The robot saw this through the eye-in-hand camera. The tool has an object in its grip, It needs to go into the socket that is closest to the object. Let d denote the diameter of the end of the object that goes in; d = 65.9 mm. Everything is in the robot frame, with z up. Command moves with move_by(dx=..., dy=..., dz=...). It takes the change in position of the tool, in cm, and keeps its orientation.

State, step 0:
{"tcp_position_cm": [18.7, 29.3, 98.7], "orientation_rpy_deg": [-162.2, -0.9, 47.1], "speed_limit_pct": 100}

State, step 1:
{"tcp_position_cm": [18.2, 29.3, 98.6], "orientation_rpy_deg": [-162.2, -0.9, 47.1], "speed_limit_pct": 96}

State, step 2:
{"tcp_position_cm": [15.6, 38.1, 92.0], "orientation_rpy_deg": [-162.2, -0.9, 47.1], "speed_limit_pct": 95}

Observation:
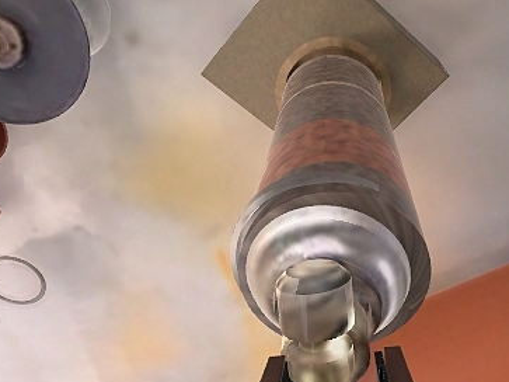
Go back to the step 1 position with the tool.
move_by(dx=2.6, dy=-8.8, dz=6.6)
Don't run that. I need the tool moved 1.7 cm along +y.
move_by(dx=0.0, dy=1.7, dz=0.0)
